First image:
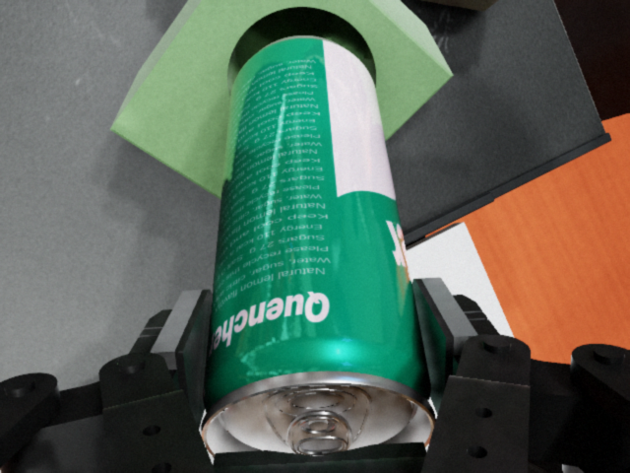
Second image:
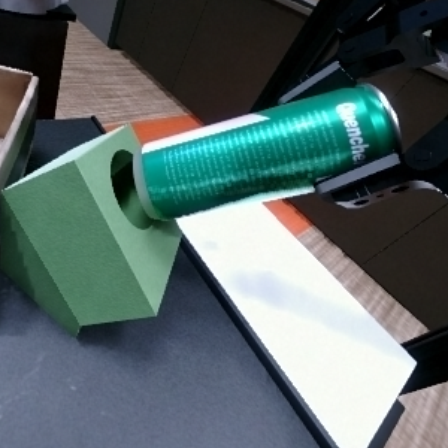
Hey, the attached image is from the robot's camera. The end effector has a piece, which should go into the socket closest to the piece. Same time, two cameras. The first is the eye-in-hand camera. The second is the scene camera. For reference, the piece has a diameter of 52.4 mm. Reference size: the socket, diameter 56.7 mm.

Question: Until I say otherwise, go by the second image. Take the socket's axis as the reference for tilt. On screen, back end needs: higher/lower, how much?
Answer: Higher, 5°

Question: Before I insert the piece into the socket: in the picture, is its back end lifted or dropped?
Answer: Dropped

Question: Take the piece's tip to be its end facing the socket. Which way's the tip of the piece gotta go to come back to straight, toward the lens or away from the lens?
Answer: Away

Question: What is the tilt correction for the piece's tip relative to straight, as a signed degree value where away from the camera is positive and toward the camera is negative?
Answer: +8°
